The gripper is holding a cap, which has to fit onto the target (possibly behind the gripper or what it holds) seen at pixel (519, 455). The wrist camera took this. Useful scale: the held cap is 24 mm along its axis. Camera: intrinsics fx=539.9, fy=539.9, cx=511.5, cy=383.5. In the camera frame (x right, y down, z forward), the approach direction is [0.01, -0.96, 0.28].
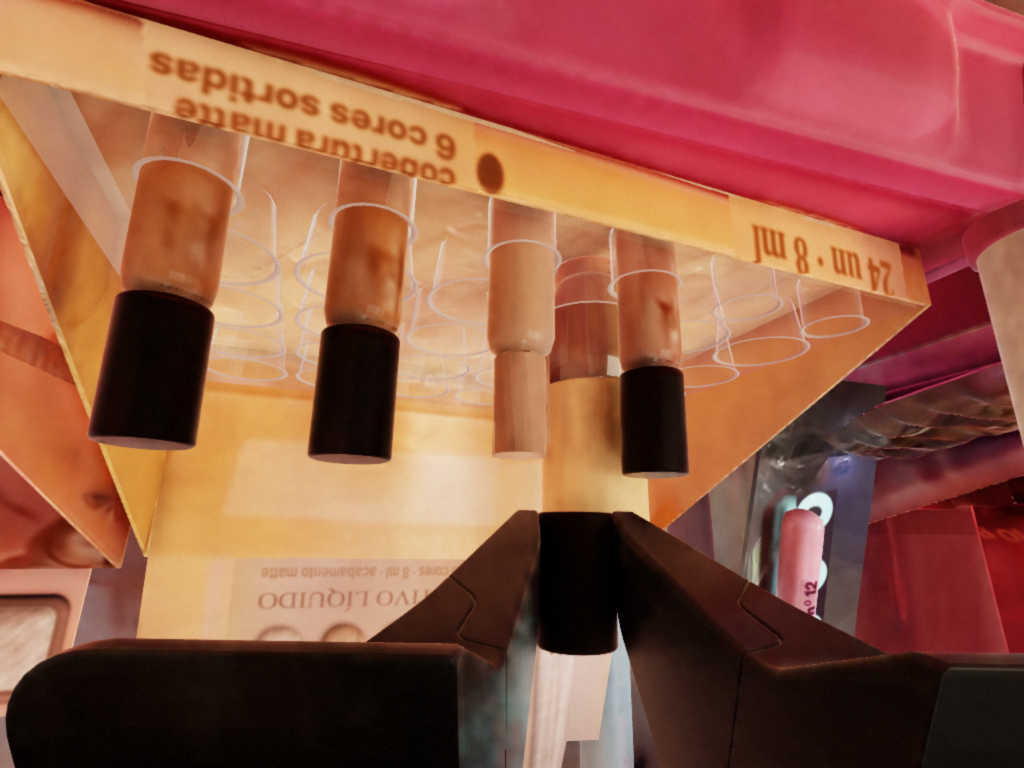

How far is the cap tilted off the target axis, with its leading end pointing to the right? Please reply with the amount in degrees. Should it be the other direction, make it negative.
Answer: 0
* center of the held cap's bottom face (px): (575, 512)
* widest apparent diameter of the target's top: 55 px
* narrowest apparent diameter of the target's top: 8 px
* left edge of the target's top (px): (491, 455)
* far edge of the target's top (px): (520, 459)
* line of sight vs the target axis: 82 deg
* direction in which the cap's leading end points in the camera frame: [0.01, -0.96, 0.27]
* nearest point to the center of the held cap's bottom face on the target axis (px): (518, 512)
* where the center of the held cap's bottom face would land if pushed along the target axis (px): (574, 455)
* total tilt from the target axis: 1 deg
